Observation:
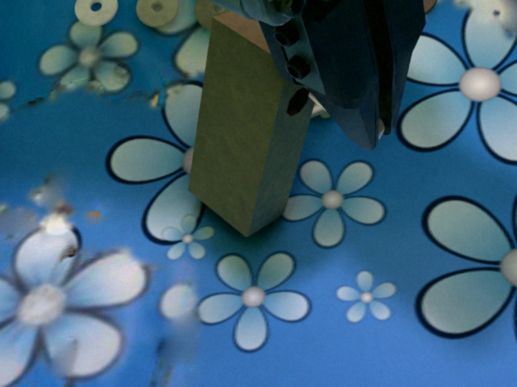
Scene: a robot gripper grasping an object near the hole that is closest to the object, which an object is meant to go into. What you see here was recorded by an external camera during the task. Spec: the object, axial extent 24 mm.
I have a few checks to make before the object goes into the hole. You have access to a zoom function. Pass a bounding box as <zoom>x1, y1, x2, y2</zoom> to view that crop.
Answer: <zoom>270, 20, 410, 160</zoom>
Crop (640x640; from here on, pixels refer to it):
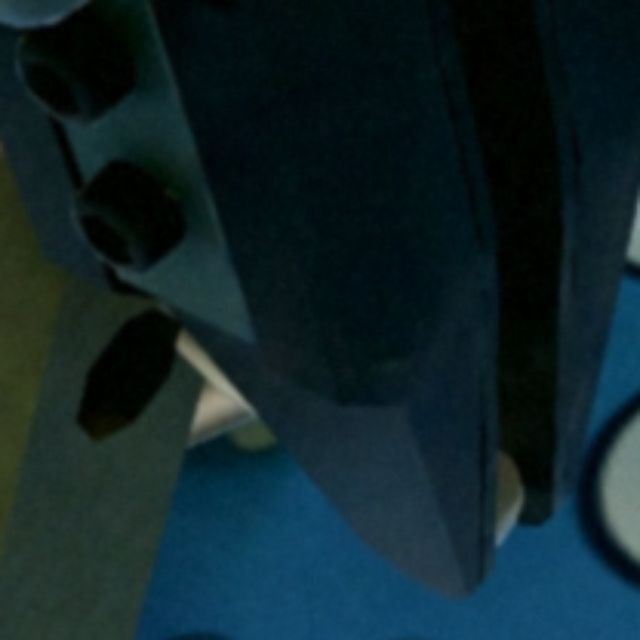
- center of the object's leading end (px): (194, 329)
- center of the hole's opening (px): (130, 372)
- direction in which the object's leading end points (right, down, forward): [-0.73, -0.55, 0.41]
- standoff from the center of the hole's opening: 2.6 mm
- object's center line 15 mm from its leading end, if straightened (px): (382, 452)
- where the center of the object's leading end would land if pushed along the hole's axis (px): (162, 308)

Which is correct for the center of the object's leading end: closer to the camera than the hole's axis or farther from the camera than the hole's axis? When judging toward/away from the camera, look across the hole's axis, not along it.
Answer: closer
